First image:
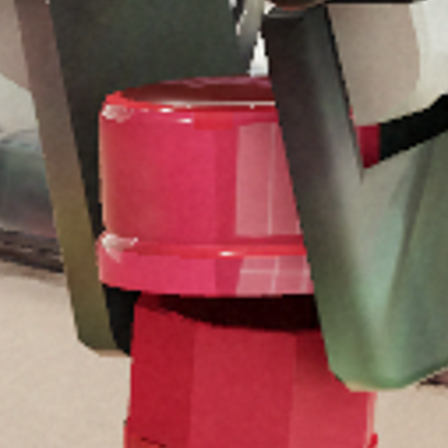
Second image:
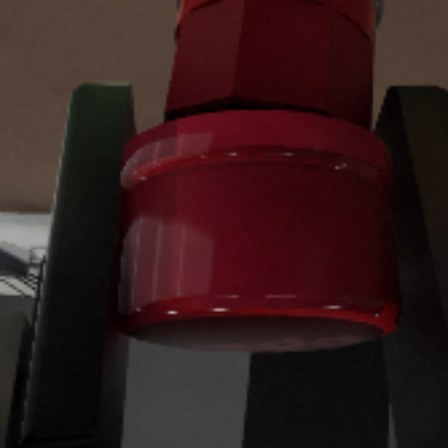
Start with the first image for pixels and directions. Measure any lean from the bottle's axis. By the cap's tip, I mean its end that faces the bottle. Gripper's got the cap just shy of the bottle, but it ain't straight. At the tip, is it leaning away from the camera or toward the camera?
Toward
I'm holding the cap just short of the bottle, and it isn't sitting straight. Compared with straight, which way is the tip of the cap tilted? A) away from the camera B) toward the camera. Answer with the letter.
B
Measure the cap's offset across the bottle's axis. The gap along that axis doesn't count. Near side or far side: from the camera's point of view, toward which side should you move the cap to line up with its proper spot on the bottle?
Far side
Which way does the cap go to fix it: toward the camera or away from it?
Away from the camera, 1.5 mm.
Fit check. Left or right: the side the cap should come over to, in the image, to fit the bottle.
Right
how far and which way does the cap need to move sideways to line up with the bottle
0.6 mm right
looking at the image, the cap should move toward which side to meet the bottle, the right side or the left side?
the right side
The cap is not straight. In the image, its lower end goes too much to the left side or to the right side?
right
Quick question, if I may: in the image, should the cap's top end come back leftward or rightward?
It should come back 5.0° rightward.
